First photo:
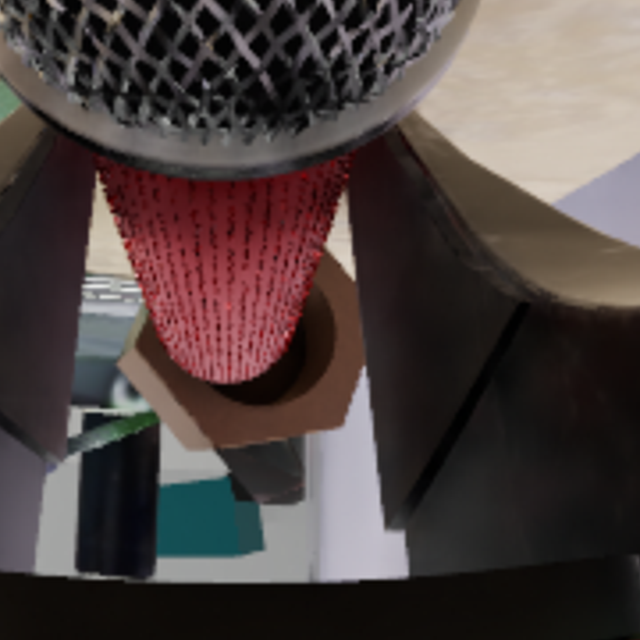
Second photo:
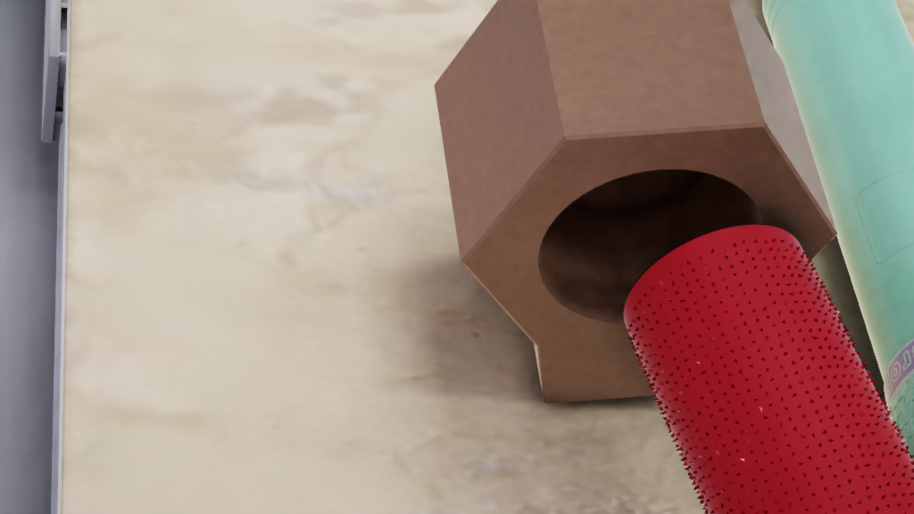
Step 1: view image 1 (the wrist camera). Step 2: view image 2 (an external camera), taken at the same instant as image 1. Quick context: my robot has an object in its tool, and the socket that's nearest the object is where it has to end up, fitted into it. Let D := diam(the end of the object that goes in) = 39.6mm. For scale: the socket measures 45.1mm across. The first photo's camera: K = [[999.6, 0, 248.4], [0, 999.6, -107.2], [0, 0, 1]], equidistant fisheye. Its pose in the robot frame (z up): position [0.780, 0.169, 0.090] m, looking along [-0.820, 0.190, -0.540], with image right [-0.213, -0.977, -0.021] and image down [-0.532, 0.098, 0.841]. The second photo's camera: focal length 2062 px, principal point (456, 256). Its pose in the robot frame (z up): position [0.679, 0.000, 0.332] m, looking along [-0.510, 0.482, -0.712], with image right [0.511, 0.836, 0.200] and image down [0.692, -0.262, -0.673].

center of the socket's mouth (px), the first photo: (262, 331)
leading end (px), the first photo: (225, 318)
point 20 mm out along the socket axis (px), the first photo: (279, 322)
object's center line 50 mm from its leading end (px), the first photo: (224, 280)
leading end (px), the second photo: (711, 283)
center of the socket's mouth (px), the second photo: (651, 249)
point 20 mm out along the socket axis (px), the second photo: (669, 326)
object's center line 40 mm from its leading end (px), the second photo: (790, 448)
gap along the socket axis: 6 mm
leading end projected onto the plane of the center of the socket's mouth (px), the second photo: (705, 261)
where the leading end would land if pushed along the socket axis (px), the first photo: (221, 321)

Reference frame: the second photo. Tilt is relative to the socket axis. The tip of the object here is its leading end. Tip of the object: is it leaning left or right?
Left.

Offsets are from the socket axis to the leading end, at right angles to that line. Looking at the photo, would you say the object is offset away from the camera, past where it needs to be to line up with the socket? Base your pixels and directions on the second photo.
Yes

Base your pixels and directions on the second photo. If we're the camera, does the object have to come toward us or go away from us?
toward us

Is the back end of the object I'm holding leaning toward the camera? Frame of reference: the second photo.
No.
